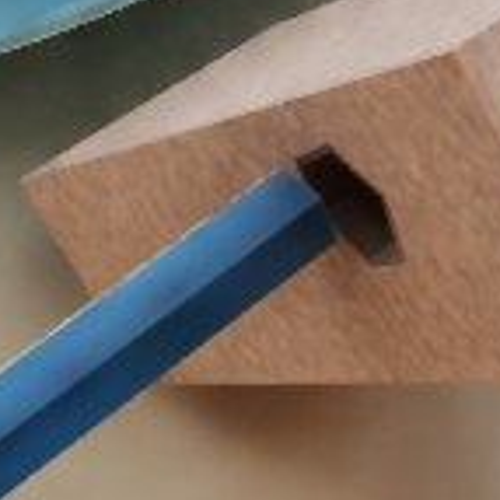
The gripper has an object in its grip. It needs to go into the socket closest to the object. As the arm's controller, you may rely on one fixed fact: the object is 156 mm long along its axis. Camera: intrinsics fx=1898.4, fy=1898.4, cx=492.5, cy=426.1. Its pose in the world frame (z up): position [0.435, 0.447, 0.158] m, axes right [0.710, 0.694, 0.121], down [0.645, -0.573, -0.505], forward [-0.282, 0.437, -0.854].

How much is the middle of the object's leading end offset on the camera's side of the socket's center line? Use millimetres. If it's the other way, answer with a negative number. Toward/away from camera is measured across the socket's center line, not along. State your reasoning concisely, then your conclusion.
Leading end at (303, 202), socket at (351, 206)
Gap along the axis ≈ 0.4 mm
Pushed straight in, it lands at (308, 199)
Its miss has a component of 31.8 px farther from the camera
Scale that way ≈ 6.22 px/mm
Offset = 31.8 / 6.22 = 5.1 mm
Final answer: -5.1
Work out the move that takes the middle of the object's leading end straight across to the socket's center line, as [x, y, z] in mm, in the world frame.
[4.2, -0.1, 3.6]
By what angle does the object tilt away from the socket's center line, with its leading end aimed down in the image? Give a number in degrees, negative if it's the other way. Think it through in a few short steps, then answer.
Leading end at (303, 202)
20 mm back along its center line: (79, 370)
If it were straight, that would be at (71, 356)
The difference has a component of 15.9 px down in the image
At about 15.5 px/mm, that's 15.9 / 15.5 = 1.0 mm
Its tail end leans asin(1.0 / 20) = 3° that way, so its leading end points up in the image
Final answer: -3
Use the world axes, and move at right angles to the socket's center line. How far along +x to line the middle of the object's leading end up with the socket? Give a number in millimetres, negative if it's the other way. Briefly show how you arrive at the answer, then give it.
Move down in the image ≈ 2.0 mm, along [0.88, -0.03, -0.47]
Move farther from the camera ≈ -5.1 mm, along [-0.47, 0.01, -0.88]
x: 2.0 × 0.88 + -5.1 × -0.47 = 4.2 mm
Final answer: +4.2
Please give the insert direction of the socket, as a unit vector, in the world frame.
[0.03, 1.00, 0.00]
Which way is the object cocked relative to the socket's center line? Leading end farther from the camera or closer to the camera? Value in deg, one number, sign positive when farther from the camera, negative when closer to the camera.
-1
